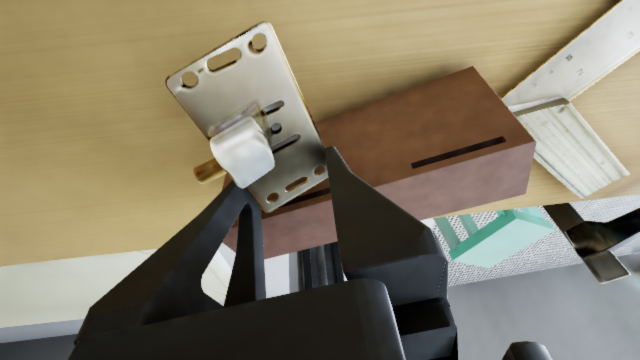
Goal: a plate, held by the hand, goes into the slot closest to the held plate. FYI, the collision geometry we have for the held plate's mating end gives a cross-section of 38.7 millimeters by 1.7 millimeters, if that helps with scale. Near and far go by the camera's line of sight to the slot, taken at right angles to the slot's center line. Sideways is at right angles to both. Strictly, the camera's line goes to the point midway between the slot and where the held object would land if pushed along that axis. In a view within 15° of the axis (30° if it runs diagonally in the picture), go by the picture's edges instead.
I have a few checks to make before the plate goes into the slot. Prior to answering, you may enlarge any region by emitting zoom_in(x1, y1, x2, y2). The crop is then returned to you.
zoom_in(140, 0, 400, 260)
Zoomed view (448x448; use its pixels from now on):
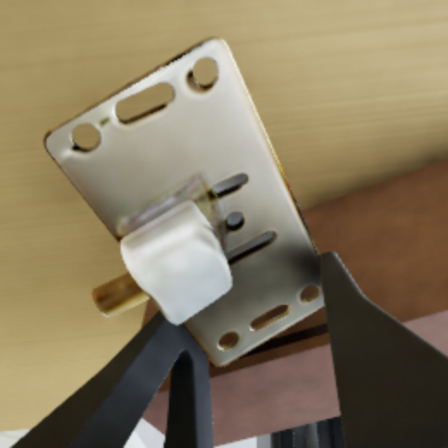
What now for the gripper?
Swing the plate's tail end 4.0 degrees to the left, pivoting on its leading end. Turn it 22.1 degrees clockwise, as seen from its tail end. Move the plate 3.3 mm to the left and 8.1 mm further from the camera. Then slide it straight in.
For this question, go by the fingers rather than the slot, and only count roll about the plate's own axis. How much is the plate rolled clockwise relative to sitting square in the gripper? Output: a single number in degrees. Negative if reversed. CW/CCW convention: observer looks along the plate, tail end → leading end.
-19.6
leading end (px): (276, 334)
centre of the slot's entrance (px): (270, 344)
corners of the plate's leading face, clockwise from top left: (218, 365), (331, 299), (334, 303), (220, 369)
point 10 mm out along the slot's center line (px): (255, 324)
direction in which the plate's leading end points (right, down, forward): [0.30, 0.65, 0.70]
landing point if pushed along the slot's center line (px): (291, 354)
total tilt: 4.0 degrees
